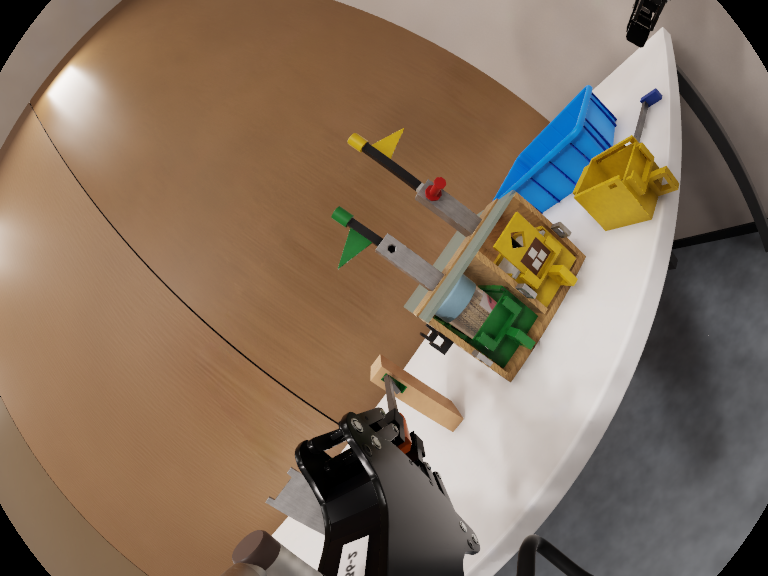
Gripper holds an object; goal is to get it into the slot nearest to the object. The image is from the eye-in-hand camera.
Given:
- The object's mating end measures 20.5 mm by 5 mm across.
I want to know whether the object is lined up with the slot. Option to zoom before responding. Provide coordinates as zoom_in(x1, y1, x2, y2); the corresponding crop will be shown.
zoom_in(330, 340, 430, 440)
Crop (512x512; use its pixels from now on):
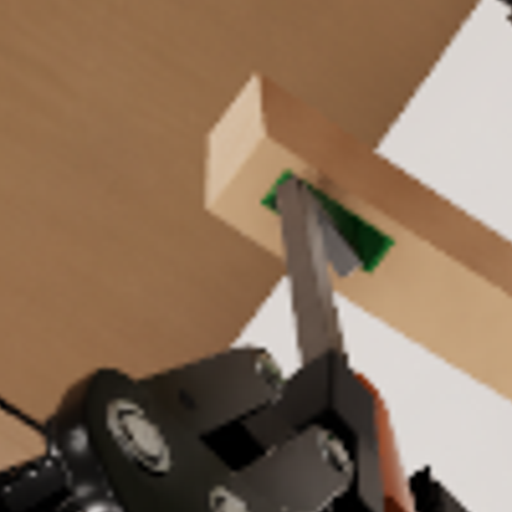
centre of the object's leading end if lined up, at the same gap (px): (329, 226)
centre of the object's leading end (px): (317, 222)
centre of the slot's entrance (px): (328, 222)
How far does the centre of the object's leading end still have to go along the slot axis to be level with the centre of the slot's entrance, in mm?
Unclear from this far: about 0 to 25 mm. A closer look would help.
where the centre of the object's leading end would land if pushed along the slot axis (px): (317, 218)
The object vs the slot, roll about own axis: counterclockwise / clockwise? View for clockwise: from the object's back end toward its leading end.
clockwise
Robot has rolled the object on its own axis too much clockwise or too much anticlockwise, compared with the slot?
clockwise
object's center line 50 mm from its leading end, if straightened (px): (337, 322)
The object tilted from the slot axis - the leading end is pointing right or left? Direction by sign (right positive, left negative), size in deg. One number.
0
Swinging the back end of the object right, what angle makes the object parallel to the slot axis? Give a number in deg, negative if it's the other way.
0
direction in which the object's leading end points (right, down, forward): [-0.04, 0.01, 1.00]
